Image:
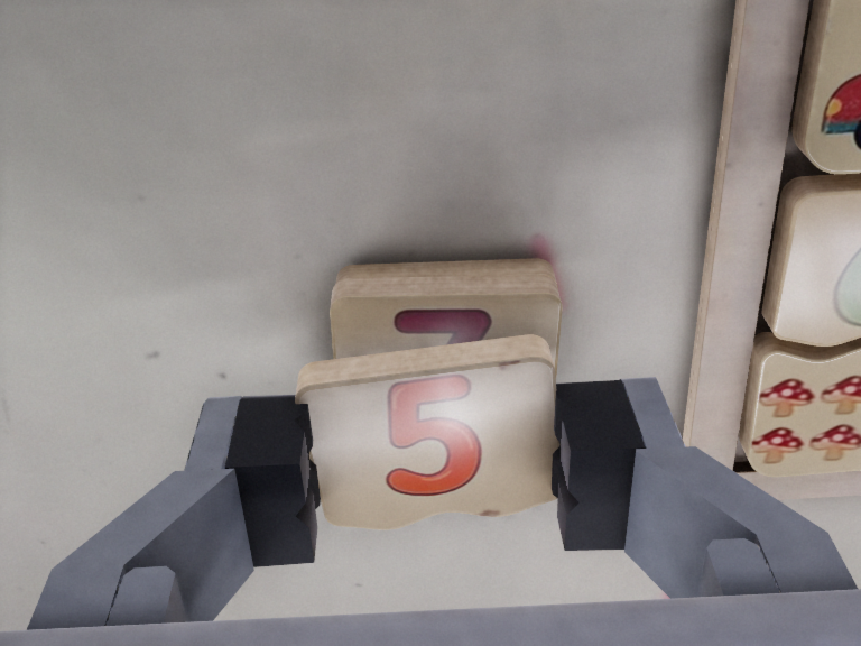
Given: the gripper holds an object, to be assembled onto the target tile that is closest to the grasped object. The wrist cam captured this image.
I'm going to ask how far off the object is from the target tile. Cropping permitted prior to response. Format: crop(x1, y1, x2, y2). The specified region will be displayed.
crop(230, 200, 640, 610)
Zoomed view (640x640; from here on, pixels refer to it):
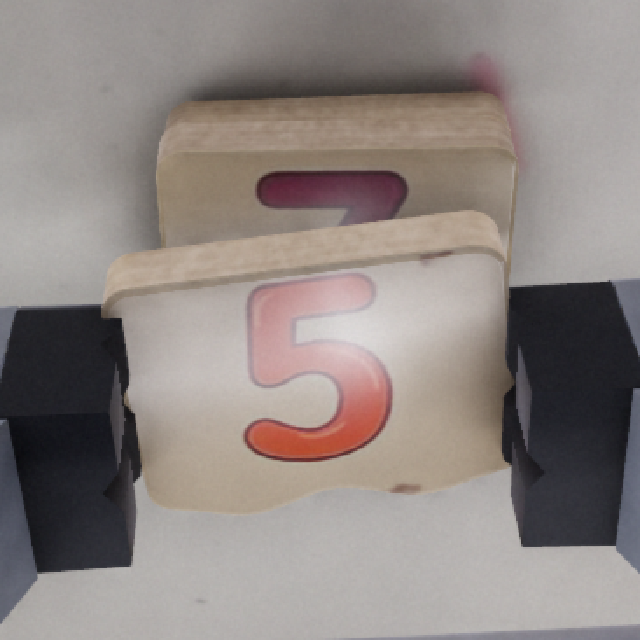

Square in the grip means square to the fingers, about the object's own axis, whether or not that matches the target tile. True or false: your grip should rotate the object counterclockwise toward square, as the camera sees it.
False

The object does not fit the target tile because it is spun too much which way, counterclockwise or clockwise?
counterclockwise

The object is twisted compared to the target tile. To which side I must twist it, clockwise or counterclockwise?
Clockwise

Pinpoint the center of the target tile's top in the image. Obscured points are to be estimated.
(337, 267)

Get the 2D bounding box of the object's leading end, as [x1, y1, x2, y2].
[100, 205, 513, 484]

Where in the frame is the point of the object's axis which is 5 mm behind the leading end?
(319, 387)

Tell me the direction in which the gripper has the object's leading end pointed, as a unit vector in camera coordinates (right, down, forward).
[-0.03, -0.54, 0.84]

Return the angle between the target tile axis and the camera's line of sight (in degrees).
36°

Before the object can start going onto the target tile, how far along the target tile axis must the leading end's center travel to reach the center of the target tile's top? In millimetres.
13 mm

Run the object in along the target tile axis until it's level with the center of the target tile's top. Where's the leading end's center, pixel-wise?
(313, 269)
